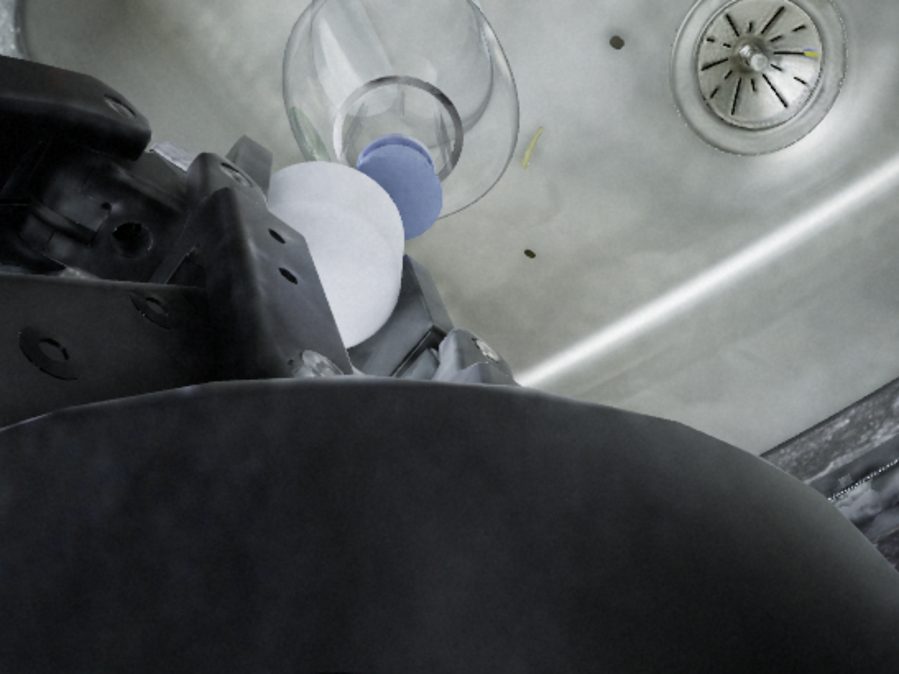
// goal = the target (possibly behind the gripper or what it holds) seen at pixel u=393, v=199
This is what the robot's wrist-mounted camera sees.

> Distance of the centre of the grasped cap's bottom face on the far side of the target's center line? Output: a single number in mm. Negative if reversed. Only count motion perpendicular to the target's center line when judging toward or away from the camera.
2.8

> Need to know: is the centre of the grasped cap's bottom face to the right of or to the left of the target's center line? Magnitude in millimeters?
Left, 13.2 mm

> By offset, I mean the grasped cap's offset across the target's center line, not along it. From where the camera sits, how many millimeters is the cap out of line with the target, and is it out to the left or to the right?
13.2 mm, to the left

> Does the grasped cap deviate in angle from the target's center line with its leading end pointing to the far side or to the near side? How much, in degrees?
Far side, 1°

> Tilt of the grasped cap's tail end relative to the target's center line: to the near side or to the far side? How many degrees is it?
Near side, 1°

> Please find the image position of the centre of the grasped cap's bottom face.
(321, 236)

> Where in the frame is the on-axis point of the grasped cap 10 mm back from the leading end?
(315, 262)

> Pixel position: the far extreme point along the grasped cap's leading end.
(313, 304)

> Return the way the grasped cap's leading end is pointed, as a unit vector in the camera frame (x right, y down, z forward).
[0.06, -0.46, 0.89]

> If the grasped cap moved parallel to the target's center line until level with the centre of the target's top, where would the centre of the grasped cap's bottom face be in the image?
(329, 202)
